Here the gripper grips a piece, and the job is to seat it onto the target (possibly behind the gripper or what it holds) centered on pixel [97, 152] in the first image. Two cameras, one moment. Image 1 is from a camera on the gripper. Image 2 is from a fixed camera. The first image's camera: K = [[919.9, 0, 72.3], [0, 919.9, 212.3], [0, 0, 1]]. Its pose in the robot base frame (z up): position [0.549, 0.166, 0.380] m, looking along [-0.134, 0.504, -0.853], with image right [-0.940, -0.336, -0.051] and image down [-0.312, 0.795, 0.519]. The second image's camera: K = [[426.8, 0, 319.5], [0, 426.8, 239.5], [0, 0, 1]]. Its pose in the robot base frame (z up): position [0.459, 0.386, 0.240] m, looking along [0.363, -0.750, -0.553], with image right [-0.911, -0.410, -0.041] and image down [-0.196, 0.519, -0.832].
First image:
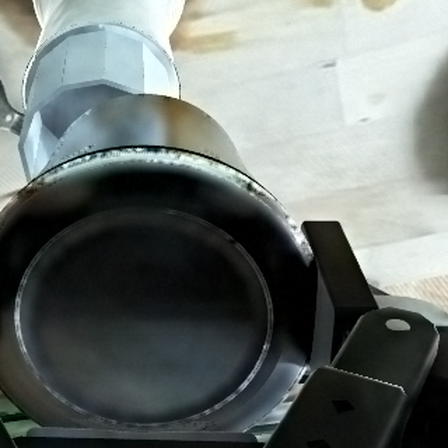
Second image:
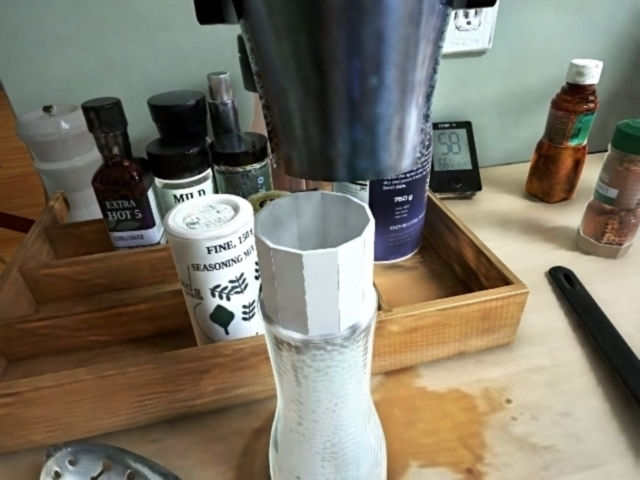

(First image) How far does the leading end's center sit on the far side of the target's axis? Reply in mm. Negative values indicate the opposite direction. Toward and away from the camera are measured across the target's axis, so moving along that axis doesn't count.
-2
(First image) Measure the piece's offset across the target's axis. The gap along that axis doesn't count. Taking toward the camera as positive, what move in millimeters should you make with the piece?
-2 mm
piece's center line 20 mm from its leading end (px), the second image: x=346, y=91
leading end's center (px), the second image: x=347, y=157
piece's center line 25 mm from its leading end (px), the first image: x=143, y=233
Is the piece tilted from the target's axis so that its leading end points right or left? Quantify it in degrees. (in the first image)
1.4° right
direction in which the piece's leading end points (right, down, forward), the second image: [0.06, 0.89, 0.46]
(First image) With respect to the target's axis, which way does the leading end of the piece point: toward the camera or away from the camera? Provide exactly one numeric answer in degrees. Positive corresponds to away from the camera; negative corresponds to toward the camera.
6.4
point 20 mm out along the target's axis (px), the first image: x=95, y=190
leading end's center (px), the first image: x=144, y=187
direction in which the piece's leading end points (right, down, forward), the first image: [0.08, -0.42, 0.90]
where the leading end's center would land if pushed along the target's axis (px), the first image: x=143, y=147
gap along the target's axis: 21 mm
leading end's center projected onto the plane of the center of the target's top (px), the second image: x=348, y=215
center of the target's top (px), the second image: x=313, y=218
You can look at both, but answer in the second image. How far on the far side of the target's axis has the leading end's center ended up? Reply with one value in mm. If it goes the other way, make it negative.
1
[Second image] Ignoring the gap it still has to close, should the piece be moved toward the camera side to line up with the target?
Yes
